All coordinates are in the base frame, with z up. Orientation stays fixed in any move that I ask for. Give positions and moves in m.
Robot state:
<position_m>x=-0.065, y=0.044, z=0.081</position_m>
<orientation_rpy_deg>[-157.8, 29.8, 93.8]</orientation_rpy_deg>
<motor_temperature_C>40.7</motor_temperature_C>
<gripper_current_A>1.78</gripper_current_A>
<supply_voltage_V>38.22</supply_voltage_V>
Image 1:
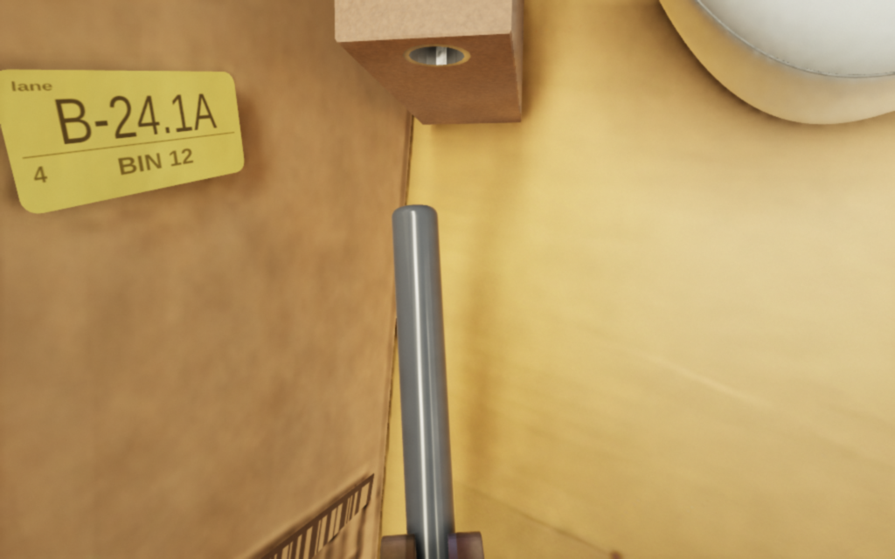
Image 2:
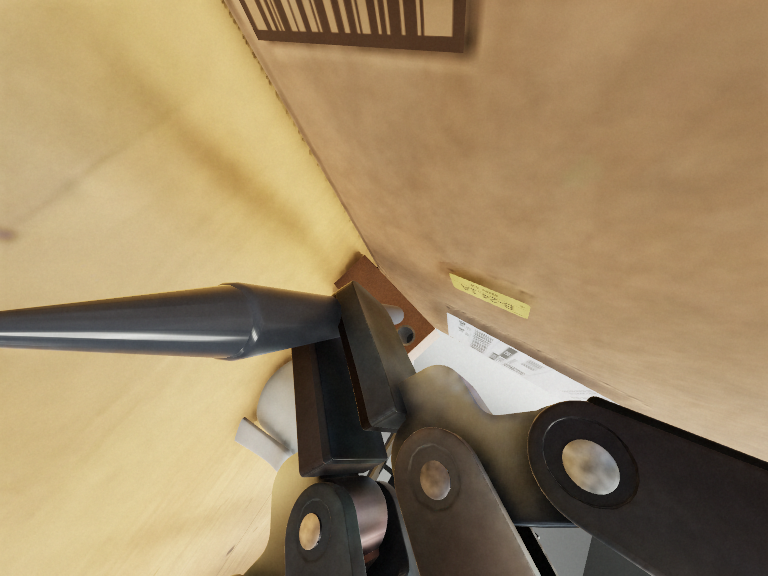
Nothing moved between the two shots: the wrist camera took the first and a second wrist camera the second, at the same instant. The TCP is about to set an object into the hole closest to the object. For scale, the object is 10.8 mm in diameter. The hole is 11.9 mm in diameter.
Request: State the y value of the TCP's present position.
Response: 0.044

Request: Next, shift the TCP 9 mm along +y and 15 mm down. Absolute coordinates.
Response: x=-0.065, y=0.053, z=0.066

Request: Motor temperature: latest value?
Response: 40.7 C
